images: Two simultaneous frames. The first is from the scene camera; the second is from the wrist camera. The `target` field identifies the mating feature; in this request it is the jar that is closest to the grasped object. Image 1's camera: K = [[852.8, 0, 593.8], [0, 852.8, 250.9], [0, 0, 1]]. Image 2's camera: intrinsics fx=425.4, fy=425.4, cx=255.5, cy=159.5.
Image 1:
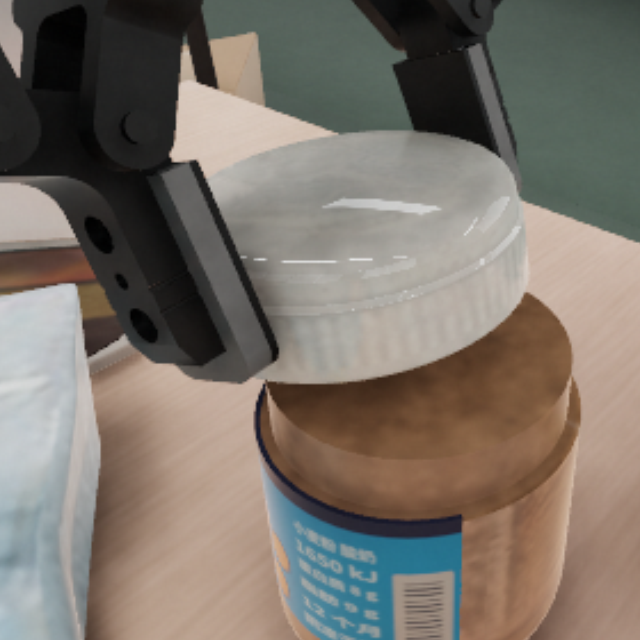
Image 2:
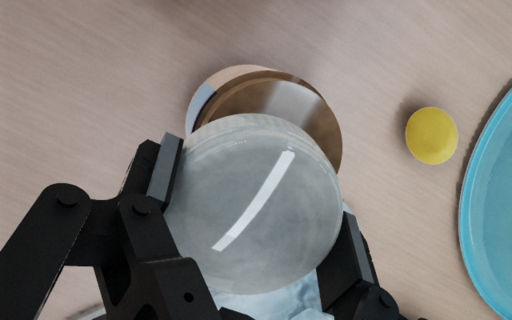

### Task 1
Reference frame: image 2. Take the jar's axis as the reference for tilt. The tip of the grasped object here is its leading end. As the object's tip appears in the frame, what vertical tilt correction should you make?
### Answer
Tip tilted down
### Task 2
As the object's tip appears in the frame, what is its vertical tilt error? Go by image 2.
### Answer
Tip tilted up
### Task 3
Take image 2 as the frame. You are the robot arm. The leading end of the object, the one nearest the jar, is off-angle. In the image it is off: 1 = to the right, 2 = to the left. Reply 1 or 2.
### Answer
1
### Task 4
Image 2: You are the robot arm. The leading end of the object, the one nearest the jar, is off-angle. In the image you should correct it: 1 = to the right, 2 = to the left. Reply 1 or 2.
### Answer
2
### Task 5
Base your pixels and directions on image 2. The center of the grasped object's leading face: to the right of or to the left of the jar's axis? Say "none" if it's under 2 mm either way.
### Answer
Left
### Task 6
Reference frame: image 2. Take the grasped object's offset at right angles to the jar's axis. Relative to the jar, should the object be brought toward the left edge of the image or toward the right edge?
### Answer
It should be brought toward the right edge.
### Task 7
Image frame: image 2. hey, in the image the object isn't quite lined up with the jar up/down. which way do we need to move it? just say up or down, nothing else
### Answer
up
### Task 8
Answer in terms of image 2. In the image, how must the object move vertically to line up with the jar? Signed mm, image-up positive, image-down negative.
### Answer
+14.7 mm
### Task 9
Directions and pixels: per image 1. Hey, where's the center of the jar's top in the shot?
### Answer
(423, 349)
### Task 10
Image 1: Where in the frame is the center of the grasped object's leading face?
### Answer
(366, 286)
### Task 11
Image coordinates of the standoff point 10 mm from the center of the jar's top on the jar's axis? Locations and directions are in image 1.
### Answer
(423, 310)
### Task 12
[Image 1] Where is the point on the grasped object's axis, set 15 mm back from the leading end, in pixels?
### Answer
(354, 224)
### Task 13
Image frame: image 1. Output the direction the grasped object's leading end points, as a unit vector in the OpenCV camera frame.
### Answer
[0.04, 0.88, 0.47]
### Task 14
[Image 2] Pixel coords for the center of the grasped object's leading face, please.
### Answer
(247, 194)
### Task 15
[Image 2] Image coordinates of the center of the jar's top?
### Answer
(273, 154)
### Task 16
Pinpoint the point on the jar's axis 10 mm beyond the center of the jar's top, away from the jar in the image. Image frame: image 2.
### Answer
(279, 161)
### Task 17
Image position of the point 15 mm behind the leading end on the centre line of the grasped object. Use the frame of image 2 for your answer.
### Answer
(252, 212)
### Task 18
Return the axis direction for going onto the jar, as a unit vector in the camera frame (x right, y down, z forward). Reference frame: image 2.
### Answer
[-0.20, -0.26, 0.94]
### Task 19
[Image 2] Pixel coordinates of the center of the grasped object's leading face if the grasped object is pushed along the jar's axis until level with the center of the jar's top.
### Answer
(245, 189)
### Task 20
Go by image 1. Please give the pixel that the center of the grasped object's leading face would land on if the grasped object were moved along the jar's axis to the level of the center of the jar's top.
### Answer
(367, 308)
